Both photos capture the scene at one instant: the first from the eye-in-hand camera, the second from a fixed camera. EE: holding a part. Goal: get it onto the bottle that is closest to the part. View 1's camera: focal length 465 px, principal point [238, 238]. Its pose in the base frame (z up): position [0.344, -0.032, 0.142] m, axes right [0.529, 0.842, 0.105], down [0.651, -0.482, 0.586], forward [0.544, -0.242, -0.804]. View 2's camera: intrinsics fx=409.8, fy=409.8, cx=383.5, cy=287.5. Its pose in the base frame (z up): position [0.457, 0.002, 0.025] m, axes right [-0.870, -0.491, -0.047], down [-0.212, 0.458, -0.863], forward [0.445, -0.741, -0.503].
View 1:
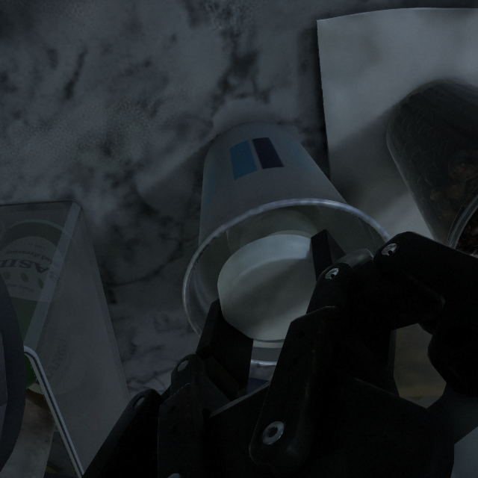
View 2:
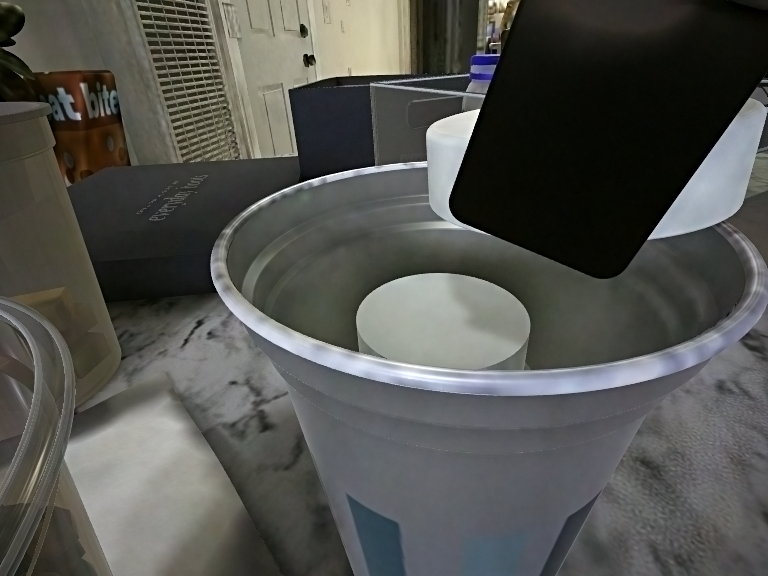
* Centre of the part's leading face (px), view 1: [275, 278]
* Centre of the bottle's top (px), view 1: [285, 264]
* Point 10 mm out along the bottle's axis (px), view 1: [289, 278]
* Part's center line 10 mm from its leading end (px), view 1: [280, 296]
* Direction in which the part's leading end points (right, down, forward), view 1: [-0.15, -0.63, 0.76]
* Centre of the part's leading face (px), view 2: [565, 192]
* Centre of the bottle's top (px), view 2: [441, 313]
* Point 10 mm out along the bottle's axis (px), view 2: [442, 276]
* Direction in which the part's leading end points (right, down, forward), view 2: [0.12, 0.87, 0.47]
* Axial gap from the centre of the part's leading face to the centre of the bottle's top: 32.2 mm
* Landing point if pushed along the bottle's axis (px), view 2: [539, 341]
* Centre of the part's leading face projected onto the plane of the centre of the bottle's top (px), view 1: [263, 233]
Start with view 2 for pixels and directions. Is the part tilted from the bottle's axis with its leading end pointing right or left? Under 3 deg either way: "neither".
Right
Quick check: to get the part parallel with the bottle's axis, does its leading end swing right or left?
Left
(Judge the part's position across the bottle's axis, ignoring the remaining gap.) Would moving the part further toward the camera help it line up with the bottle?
No
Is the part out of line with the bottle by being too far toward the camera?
Yes
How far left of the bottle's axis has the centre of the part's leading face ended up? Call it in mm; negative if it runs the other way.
-21.8
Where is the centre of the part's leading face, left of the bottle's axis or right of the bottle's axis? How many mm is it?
Right, 21.8 mm
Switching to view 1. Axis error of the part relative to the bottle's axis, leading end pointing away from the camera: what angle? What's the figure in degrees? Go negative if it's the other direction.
-4
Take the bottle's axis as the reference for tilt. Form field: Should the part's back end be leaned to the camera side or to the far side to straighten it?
The back end should be leaned 4° to the camera side.
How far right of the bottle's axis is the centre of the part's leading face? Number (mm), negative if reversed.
-5.9
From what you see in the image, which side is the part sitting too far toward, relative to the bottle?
The left
